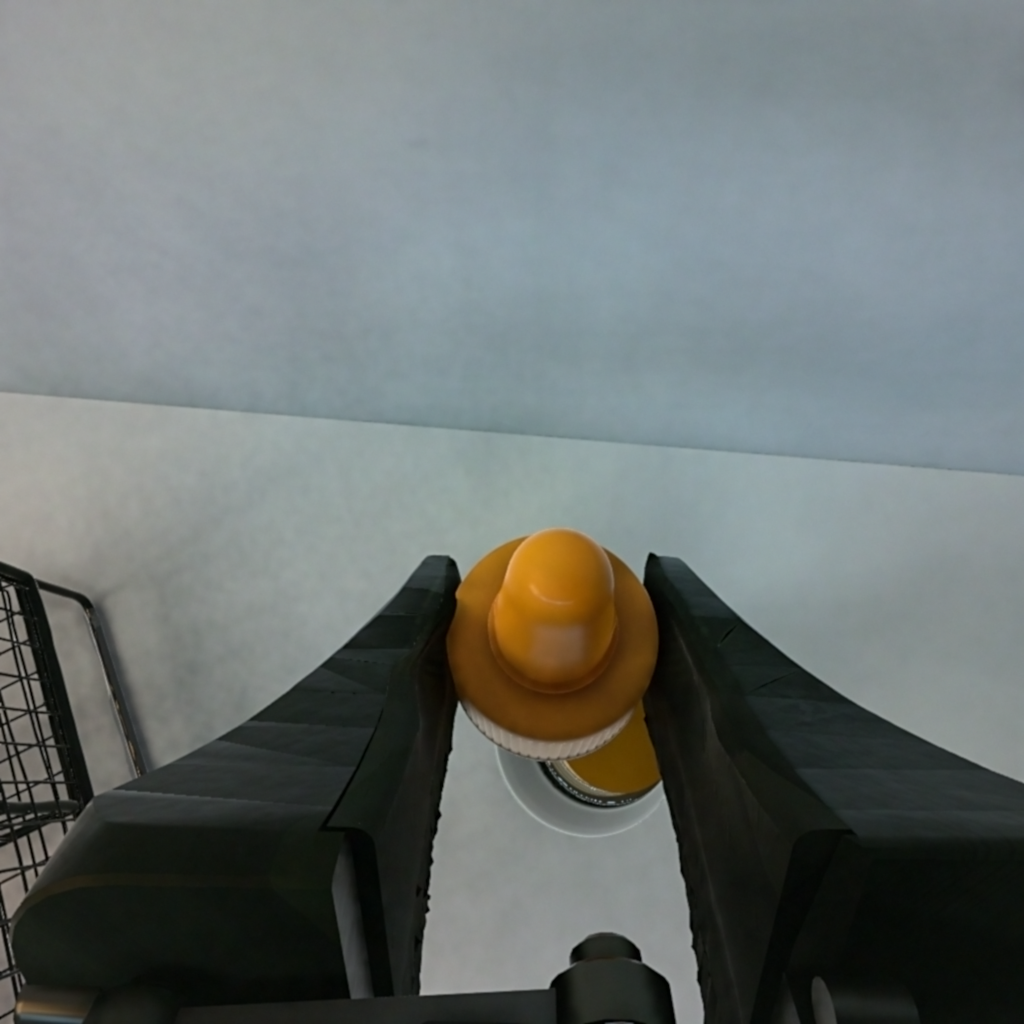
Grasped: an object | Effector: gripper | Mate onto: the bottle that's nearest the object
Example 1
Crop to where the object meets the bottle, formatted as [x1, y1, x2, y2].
[250, 480, 700, 930]
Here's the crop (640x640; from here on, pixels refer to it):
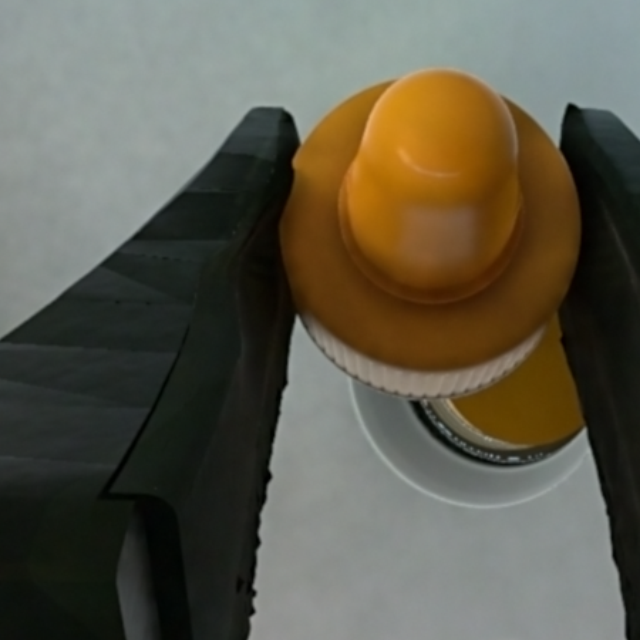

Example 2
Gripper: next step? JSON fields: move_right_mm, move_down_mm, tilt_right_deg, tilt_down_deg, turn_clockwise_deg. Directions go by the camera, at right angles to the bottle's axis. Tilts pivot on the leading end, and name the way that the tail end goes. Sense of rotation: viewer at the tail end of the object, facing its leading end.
{"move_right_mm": 15.5, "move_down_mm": 9.5, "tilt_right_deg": 0, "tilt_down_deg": 5, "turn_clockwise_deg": 0}
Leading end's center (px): (423, 255)
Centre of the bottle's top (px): (523, 351)
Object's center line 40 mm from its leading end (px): (443, 150)
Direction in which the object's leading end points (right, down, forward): [0.01, 0.40, 0.92]
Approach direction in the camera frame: [0.01, 0.32, 0.95]
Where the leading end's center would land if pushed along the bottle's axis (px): (414, 284)
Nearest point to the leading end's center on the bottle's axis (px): (562, 340)
